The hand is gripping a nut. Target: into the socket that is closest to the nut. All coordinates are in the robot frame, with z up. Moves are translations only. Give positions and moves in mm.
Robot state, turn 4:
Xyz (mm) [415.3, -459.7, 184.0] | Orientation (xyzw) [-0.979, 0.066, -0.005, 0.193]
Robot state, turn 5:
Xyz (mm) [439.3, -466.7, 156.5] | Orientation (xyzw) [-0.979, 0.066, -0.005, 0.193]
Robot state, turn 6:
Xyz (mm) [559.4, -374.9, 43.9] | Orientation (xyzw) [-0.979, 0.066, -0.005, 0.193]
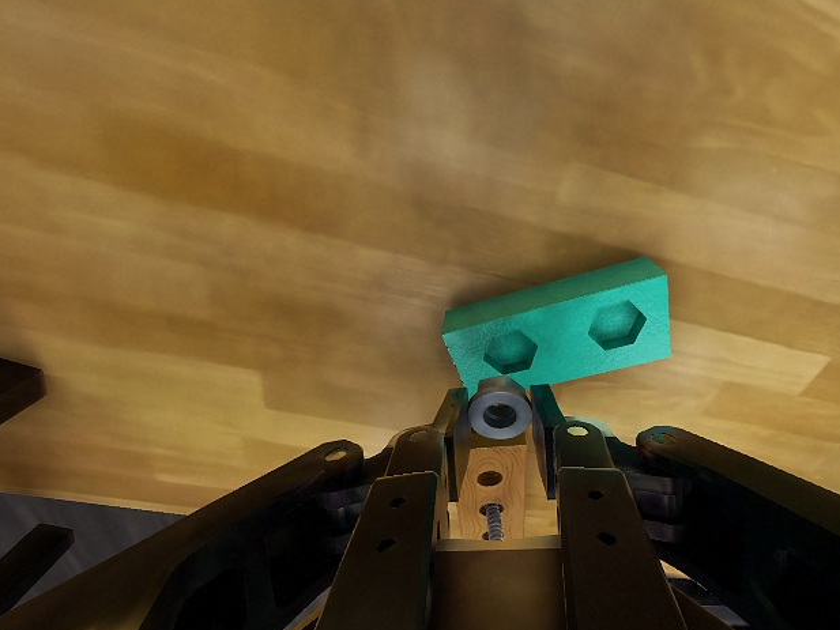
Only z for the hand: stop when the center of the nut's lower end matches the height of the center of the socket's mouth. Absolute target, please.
[559.4, -374.9, 26.3]
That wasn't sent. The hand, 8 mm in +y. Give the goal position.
[559.4, -366.9, 43.9]
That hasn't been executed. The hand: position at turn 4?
[415.3, -459.7, 184.0]
